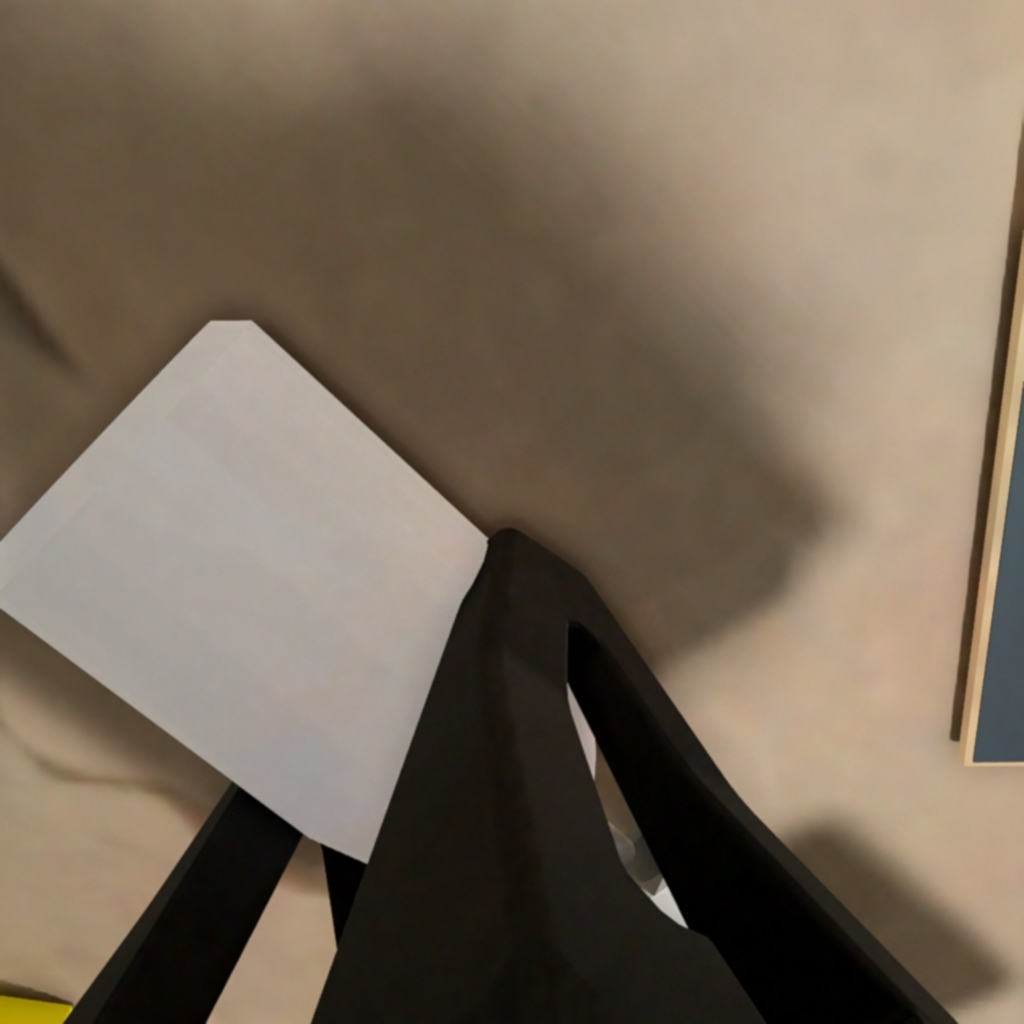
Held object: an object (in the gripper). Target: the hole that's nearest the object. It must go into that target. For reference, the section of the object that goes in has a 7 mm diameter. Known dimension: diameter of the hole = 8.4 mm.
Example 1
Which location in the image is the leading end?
[614, 862]
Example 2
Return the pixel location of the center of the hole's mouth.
[651, 852]
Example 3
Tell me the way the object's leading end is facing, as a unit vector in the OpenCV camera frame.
[0.69, 0.65, 0.30]
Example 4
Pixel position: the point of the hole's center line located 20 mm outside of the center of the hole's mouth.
[544, 760]
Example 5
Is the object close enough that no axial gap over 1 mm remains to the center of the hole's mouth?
Yes
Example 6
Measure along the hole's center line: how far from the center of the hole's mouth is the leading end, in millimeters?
1 mm
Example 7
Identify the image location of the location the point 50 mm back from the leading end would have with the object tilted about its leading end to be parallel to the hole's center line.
[328, 622]
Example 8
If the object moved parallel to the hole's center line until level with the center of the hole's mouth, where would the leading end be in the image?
[616, 865]
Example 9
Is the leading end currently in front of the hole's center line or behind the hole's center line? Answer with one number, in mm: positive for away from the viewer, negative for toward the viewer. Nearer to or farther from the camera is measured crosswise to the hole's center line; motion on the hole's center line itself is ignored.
4
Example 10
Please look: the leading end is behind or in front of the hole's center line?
Behind
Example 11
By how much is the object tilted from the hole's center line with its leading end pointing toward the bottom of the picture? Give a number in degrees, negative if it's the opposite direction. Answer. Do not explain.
0
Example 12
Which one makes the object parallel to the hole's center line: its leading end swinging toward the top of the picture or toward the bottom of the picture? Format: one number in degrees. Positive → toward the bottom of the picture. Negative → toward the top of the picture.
0
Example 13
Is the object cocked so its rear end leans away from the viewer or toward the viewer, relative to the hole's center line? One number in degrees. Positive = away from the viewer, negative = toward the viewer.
0
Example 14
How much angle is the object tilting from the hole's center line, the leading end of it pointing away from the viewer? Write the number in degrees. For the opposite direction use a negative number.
0
